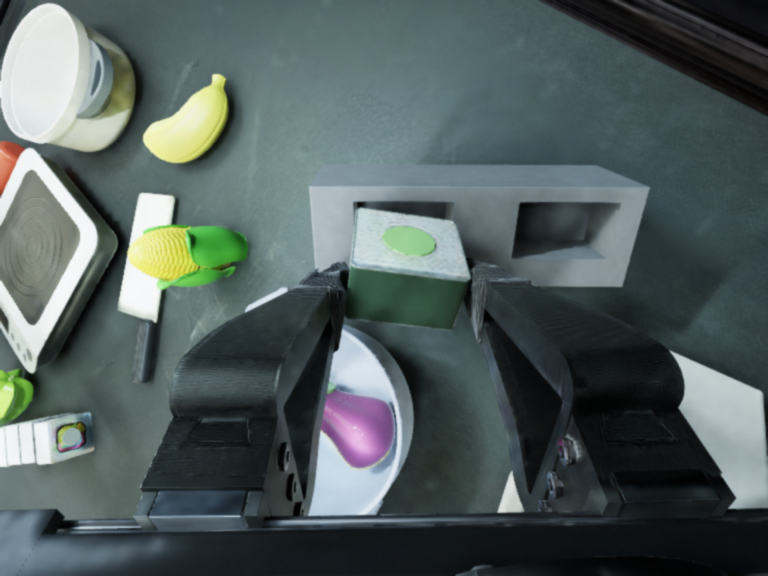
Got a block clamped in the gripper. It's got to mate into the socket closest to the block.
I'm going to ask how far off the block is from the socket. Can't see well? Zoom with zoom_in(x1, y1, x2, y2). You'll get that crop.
zoom_in(300, 140, 490, 330)
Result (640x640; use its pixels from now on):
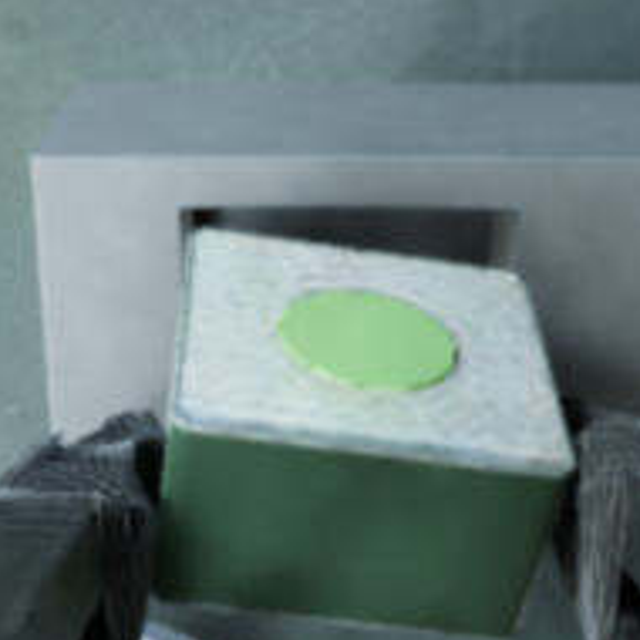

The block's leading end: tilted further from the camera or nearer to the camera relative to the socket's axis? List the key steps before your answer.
Leading end at (342, 330)
30 mm back along its center line: (352, 490)
If it were straight, that would be at (351, 435)
The difference has a component of 57.1 px further from the camera
At about 9.34 px/mm, that's 57.1 / 9.34 = 6.1 mm
Its tail end leans asin(6.1 / 30) = 12° that way, so its leading end points nearer to the camera
So: Nearer

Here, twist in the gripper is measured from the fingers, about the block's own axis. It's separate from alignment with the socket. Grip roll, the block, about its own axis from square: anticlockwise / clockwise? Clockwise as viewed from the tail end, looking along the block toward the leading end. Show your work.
Across its leading end, its midline runs from (181, 308) to (500, 352)
Square in the fingers, that would run from (180, 331) to (504, 329)
So it's rolled about 9° clockwise
So: Clockwise

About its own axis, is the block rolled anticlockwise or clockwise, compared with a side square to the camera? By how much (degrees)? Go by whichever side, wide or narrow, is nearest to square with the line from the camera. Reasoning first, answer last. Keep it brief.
Across its leading end, its midline runs from (181, 308) to (500, 352)
Square to the camera, that would run from (181, 341) to (505, 319)
So it's rolled about 13° clockwise
So: Clockwise, 13 degrees

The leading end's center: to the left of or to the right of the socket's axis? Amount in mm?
Left, 0.8 mm

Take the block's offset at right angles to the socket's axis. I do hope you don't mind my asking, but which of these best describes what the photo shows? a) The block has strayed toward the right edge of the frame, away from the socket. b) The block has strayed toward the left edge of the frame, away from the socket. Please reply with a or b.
b

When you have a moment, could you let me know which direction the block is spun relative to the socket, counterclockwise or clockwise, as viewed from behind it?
Clockwise

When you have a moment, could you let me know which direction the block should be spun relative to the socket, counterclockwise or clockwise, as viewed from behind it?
Counterclockwise
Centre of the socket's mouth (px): (346, 305)
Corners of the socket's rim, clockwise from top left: (178, 205), (519, 207), (504, 399), (184, 397)
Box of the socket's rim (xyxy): [178, 205, 519, 399]
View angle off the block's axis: 31 degrees
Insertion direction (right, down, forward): [0.01, -0.44, 0.90]
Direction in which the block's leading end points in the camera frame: [0.00, -0.61, 0.79]
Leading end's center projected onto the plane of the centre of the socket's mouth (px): (340, 308)
